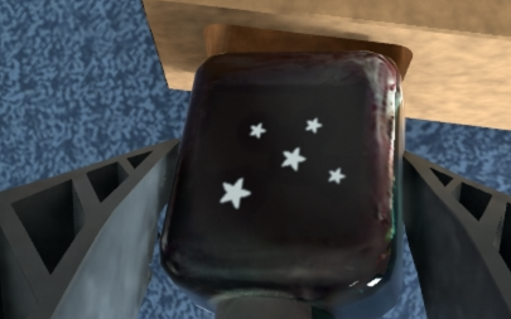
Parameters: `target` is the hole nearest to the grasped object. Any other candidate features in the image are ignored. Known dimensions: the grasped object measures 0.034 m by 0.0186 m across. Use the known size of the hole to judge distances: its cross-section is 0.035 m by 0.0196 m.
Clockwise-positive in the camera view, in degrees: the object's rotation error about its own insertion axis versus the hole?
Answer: -12.8°
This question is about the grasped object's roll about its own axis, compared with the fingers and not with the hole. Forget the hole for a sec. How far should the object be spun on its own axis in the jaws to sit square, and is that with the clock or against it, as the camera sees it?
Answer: 12.3 degrees with the clock
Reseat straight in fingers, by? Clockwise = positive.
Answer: +12.3°
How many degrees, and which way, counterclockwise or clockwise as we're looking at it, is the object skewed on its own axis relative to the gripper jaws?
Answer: 12.3 degrees counterclockwise
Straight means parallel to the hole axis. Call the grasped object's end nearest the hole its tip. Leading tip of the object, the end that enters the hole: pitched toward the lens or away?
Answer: Away
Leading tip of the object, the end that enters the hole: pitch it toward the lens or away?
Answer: Toward the lens
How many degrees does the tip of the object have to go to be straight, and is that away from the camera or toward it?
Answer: 7.3°, toward the camera
